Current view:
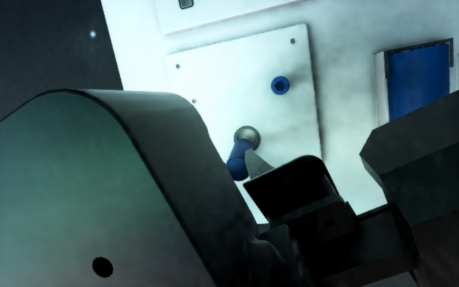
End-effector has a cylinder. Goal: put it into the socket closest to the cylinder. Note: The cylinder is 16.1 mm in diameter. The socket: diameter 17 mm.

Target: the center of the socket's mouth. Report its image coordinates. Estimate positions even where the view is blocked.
(247, 139)
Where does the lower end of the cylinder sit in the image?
(243, 148)
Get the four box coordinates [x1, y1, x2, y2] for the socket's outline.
[236, 128, 257, 149]
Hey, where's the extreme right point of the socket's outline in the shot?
(257, 139)
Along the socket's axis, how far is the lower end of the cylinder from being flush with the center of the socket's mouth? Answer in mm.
Unclear from nearly end-on: roughly 0 to 6 mm. A look from the side would help.
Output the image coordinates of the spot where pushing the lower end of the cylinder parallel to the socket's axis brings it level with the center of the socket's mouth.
(243, 147)
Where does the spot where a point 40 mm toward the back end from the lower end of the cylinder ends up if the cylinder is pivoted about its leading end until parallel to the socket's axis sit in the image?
(235, 162)
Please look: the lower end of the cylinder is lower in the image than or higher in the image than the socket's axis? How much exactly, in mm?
lower, 6.6 mm
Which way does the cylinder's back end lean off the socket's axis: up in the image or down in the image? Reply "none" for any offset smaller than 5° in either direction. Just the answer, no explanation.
none
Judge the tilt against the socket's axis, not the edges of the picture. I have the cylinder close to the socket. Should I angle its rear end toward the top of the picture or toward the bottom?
Top
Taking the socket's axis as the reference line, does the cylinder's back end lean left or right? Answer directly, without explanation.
right
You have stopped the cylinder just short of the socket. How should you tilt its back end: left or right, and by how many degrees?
Left, 4°
